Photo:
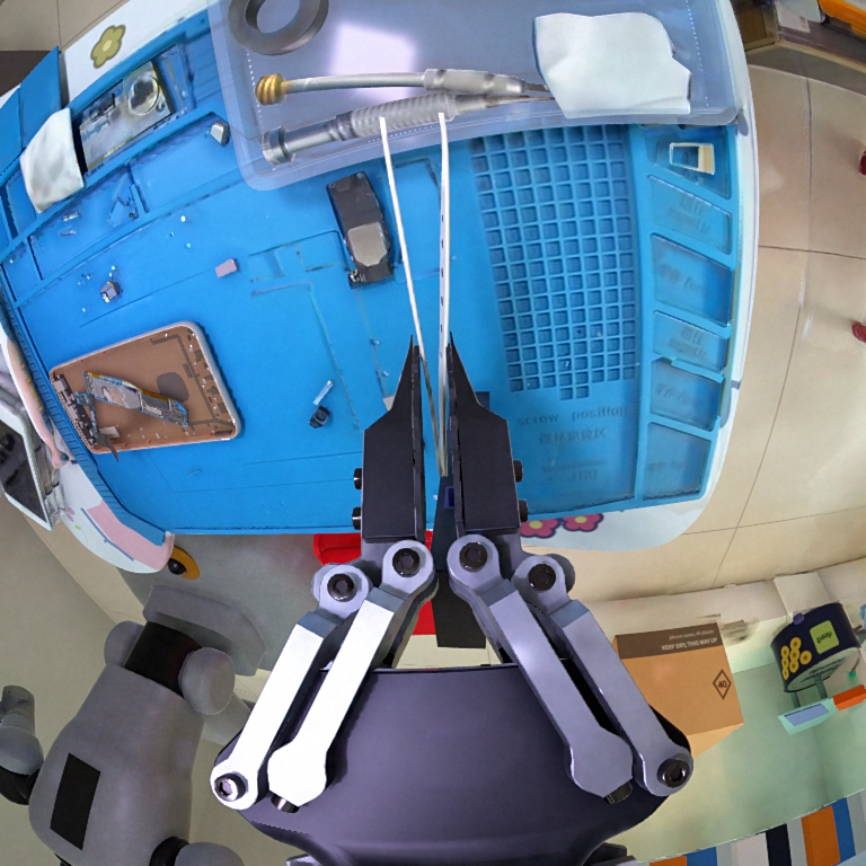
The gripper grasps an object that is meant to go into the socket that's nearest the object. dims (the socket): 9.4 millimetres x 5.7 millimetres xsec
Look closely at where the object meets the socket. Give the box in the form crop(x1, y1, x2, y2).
crop(360, 400, 510, 550)
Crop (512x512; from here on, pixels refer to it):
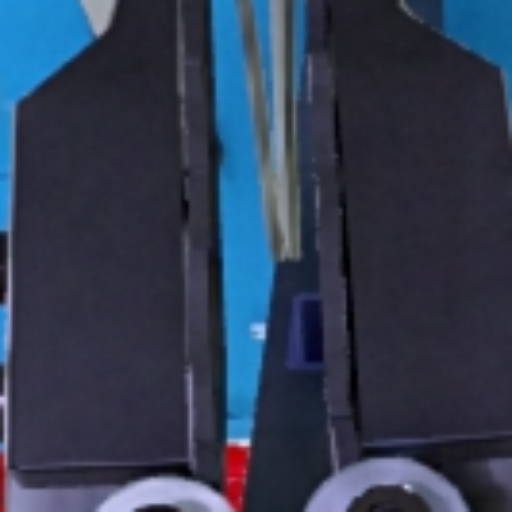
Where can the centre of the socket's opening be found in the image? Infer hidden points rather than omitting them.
(323, 331)
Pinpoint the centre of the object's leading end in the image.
(282, 237)
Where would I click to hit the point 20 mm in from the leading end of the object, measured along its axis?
(269, 67)
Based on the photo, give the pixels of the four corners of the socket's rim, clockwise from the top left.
(299, 300), (353, 301), (349, 363), (292, 362)
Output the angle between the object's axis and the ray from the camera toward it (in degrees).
51 deg
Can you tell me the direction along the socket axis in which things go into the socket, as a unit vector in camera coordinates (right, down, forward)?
[0.07, 0.82, 0.57]
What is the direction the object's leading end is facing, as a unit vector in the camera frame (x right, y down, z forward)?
[0.07, 0.83, 0.56]
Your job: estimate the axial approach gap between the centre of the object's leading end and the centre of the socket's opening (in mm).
11.7 mm
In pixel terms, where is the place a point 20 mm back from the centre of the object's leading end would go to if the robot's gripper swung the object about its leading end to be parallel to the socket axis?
(269, 70)
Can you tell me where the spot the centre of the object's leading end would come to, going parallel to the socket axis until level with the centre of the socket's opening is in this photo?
(288, 323)
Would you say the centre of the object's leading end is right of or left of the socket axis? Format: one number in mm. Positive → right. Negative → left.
-3.6
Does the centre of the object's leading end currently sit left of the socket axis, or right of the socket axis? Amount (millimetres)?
left, 3.6 mm
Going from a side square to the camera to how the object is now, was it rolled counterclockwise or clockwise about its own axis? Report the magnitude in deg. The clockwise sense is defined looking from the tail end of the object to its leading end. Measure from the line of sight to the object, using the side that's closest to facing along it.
counterclockwise, 4 deg
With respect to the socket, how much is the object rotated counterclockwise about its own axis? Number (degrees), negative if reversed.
12
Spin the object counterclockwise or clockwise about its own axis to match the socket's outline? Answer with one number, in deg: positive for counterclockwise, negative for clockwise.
-12
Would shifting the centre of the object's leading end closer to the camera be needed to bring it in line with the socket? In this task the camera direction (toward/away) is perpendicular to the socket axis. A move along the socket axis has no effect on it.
yes
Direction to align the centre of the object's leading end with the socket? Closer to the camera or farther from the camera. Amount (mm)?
closer, 1.5 mm
